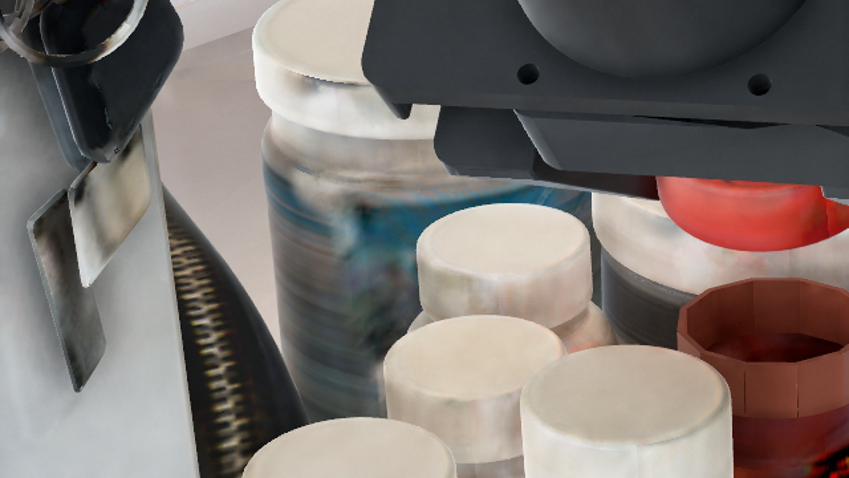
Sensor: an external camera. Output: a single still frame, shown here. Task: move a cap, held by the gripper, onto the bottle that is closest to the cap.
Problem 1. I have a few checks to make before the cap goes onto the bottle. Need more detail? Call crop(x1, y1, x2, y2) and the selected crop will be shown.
crop(459, 40, 849, 430)
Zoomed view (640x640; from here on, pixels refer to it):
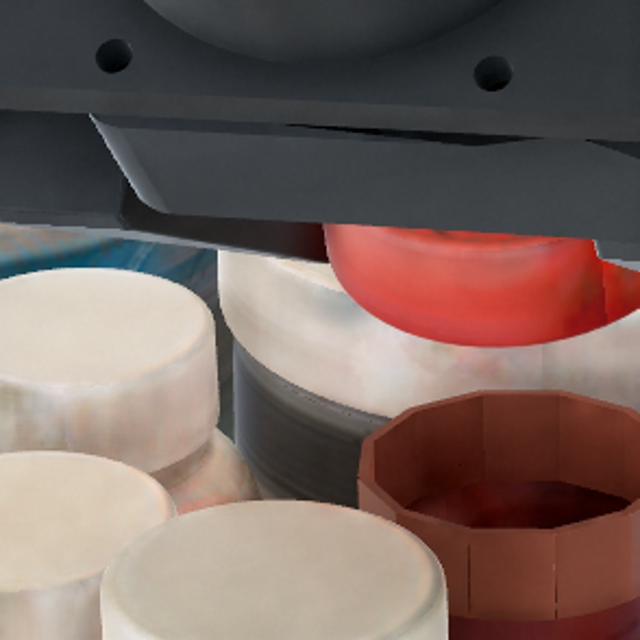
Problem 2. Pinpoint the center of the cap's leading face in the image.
[514, 232]
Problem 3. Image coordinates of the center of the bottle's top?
[516, 459]
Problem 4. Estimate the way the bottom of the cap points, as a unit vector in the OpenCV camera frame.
[0.17, 0.77, 0.61]
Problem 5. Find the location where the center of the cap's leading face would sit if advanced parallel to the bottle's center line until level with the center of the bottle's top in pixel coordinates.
[518, 461]
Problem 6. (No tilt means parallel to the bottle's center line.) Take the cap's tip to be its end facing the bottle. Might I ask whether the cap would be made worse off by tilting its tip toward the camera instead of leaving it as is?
No
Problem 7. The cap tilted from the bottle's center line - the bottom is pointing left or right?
right
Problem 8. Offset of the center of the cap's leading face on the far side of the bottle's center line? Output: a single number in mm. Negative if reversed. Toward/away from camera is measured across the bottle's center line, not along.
-1
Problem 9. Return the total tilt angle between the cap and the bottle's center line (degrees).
14 deg
